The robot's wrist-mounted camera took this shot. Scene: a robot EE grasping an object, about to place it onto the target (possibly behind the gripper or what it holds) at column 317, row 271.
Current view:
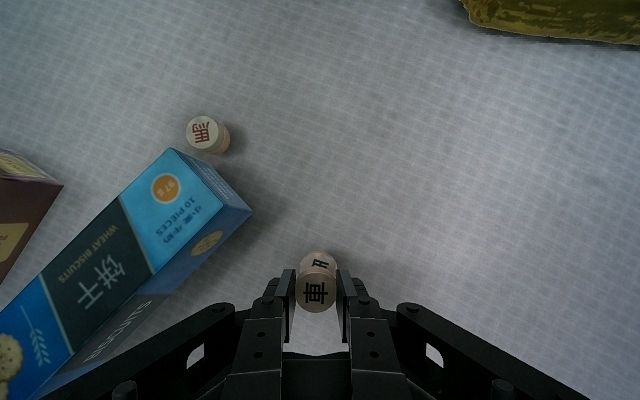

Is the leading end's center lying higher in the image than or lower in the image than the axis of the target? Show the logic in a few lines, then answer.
Leading end at (315, 285), target at (317, 271)
Gap along the axis ≈ 14.3 mm
Pushed straight on, it lands at (317, 279)
Its miss has a component of 8.6 px down in the image
Scale that way ≈ 1.54 px/mm
Offset = 8.6 / 1.54 = 5.6 mm
Final answer: lower

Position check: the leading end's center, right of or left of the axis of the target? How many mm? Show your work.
Leading end at (315, 285), target at (317, 271)
Gap along the axis ≈ 14.3 mm
Pushed straight on, it lands at (317, 279)
Its miss has a component of 0.3 px left
Scale that way ≈ 1.51 px/mm
Offset = 0.3 / 1.51 = 0.2 mm
Final answer: 0.2 mm left

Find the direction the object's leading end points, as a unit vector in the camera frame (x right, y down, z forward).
[-0.01, -0.09, 1.00]

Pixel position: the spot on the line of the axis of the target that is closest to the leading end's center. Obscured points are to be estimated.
(316, 275)

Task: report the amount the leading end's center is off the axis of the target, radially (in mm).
5.6
